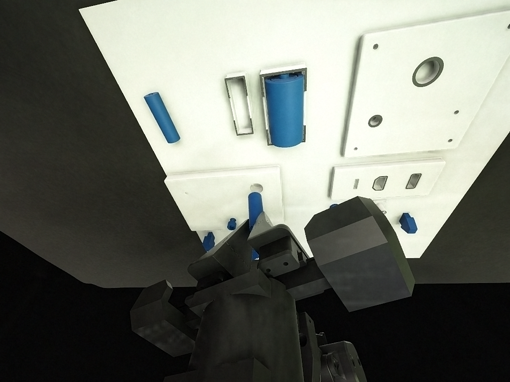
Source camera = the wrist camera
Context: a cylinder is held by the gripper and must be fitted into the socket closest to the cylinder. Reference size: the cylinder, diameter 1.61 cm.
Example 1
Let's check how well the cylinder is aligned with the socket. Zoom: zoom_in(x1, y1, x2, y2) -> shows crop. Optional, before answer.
zoom_in(210, 140, 310, 240)
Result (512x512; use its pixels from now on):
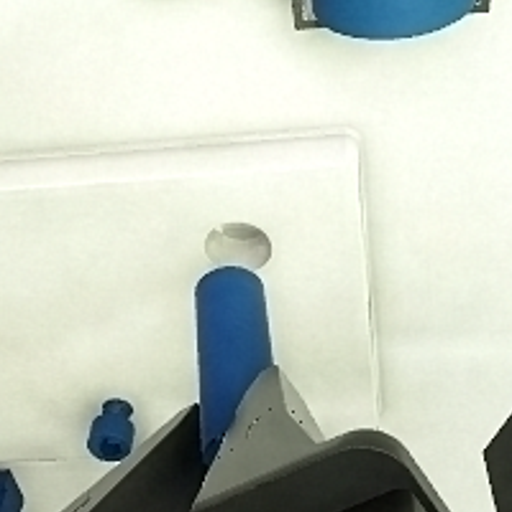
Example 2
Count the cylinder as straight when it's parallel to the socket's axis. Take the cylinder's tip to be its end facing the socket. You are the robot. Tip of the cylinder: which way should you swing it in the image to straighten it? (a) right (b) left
a
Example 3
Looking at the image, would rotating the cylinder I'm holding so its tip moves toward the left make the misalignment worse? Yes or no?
Yes
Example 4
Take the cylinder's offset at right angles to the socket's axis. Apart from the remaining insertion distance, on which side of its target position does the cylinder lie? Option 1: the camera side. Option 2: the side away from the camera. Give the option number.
1
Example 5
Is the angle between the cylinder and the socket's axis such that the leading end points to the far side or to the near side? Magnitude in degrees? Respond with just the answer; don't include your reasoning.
1° to the far side
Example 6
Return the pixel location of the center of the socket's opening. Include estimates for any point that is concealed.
(237, 248)
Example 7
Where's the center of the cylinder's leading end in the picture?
(229, 291)
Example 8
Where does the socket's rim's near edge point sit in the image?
(240, 222)
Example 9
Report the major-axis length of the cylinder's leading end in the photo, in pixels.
70
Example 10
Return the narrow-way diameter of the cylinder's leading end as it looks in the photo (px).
51
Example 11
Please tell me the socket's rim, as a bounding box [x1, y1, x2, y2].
[204, 223, 271, 273]
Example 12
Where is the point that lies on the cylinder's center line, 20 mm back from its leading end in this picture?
(234, 352)
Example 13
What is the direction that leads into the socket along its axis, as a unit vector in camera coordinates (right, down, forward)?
[0.07, -0.65, 0.75]
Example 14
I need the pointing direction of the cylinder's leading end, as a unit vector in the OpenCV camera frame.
[-0.06, -0.64, 0.76]
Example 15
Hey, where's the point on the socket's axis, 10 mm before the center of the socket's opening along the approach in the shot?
(234, 275)
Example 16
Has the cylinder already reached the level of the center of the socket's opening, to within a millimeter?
no
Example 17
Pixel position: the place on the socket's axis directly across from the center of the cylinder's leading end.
(231, 305)
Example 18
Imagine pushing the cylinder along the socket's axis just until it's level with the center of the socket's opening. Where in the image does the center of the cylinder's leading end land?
(235, 234)
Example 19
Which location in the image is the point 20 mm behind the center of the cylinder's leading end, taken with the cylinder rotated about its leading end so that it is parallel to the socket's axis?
(222, 352)
